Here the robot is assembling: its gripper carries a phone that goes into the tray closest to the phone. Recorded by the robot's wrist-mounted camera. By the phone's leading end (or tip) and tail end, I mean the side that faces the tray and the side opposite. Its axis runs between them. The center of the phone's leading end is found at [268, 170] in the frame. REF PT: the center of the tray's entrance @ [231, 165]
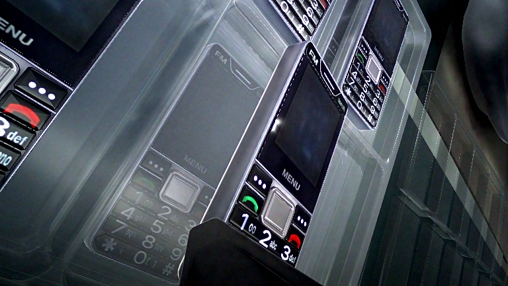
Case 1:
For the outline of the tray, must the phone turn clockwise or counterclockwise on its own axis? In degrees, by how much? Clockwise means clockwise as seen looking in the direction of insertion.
counterclockwise, 1 deg

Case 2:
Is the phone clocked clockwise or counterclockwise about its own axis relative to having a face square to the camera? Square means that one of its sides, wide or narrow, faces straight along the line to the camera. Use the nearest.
clockwise

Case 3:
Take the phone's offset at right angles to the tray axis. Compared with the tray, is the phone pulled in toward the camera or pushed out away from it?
Pushed out

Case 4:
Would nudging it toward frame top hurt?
No

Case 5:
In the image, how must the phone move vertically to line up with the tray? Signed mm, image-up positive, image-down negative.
+1.1 mm

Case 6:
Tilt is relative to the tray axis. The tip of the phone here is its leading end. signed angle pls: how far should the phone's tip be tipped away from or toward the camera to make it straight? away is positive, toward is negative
+8°

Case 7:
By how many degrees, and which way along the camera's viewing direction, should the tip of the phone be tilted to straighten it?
8° away from the camera

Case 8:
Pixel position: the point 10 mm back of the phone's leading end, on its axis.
[286, 171]

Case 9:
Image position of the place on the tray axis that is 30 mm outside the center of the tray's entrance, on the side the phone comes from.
[275, 168]

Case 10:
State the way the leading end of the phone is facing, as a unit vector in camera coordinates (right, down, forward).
[-0.74, 0.00, 0.67]

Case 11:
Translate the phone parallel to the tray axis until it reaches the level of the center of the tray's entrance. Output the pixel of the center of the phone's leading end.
[251, 168]

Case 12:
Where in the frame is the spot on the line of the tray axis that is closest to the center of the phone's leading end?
[248, 166]

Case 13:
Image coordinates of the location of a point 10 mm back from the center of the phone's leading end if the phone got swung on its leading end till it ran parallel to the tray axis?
[284, 171]
